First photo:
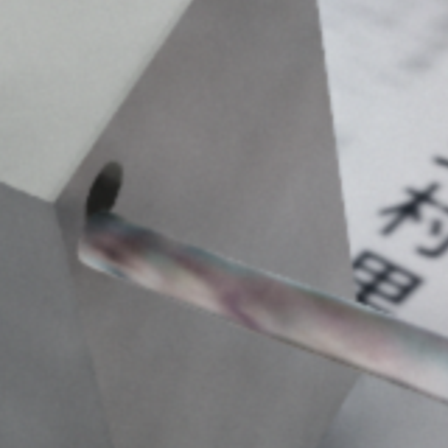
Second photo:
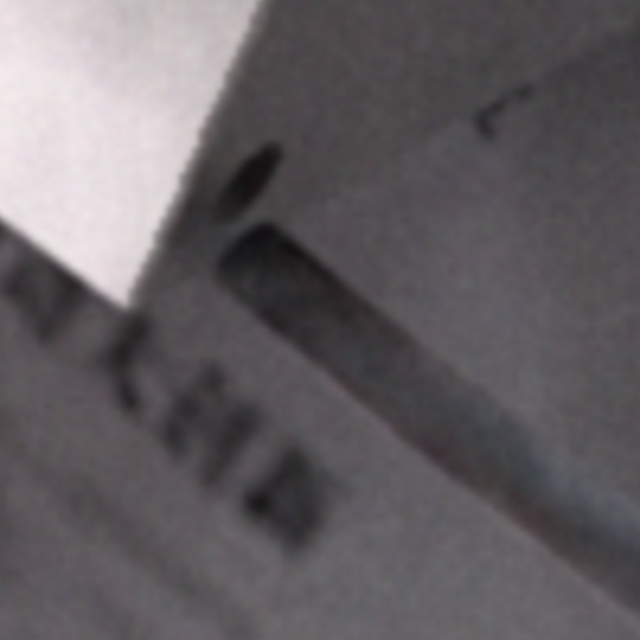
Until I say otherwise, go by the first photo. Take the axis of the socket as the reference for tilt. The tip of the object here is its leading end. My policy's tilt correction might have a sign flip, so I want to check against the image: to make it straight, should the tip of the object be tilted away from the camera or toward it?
The tip should be tilted toward the camera.

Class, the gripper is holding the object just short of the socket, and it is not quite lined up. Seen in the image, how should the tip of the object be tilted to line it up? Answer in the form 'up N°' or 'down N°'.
up 1.9°

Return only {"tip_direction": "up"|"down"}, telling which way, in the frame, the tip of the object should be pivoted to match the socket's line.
{"tip_direction": "up"}

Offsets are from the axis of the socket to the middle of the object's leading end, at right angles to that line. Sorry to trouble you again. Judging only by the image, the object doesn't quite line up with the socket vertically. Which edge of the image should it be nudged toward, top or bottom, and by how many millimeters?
Top, 3.6 mm

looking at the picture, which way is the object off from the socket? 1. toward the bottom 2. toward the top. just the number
1

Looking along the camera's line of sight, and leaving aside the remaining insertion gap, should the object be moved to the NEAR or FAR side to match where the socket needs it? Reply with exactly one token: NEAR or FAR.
FAR

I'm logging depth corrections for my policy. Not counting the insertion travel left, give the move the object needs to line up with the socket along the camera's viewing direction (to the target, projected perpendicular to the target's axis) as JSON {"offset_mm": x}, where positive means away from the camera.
{"offset_mm": 1.9}
